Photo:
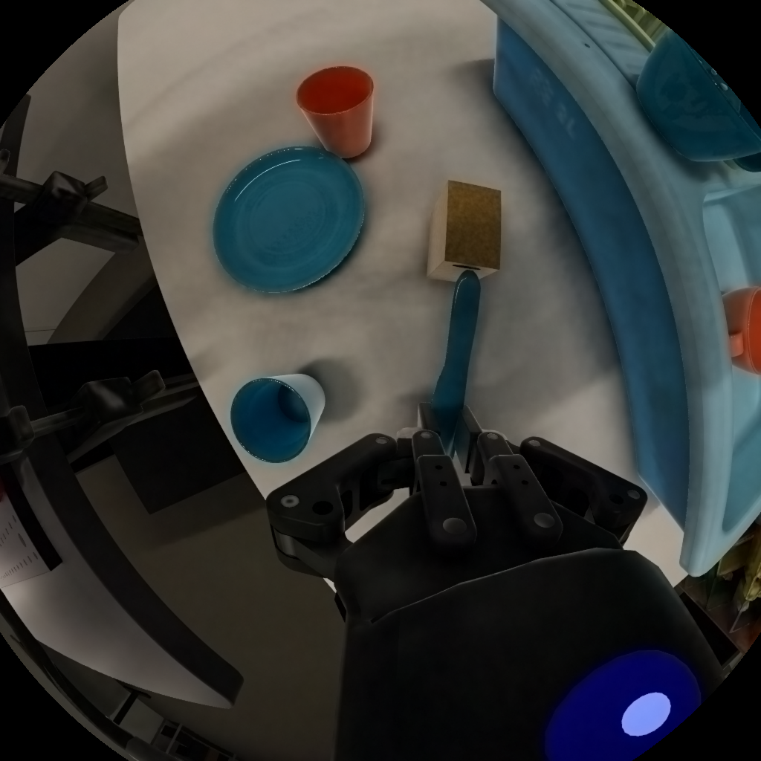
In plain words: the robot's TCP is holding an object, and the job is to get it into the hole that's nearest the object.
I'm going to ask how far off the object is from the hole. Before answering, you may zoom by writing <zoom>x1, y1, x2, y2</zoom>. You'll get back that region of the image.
<zoom>410, 250, 520, 360</zoom>
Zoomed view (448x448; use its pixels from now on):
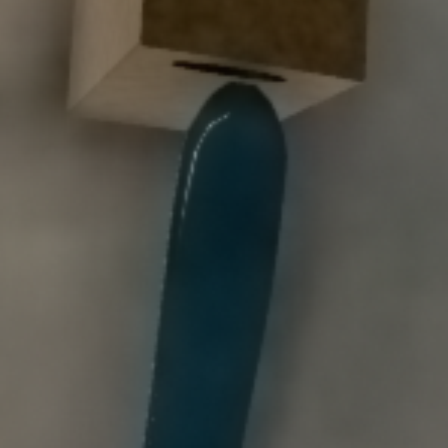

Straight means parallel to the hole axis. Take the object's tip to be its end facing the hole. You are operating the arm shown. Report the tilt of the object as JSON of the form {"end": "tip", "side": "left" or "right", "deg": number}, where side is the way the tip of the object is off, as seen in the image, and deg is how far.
{"end": "tip", "side": "right", "deg": 3}

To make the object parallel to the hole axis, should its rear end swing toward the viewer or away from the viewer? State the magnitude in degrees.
11° toward

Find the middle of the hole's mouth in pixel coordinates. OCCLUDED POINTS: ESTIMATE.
[229, 71]

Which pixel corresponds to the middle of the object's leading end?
[243, 83]

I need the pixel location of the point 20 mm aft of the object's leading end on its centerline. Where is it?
[223, 253]

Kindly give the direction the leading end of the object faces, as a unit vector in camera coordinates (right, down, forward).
[0.08, -0.94, -0.33]

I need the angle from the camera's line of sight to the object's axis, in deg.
88

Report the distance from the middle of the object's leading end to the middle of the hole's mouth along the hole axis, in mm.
1

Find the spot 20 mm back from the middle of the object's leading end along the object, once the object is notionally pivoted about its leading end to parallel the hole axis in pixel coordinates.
[231, 254]

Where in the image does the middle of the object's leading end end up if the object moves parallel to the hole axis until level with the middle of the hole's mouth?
[243, 73]

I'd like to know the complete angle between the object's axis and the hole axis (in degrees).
11
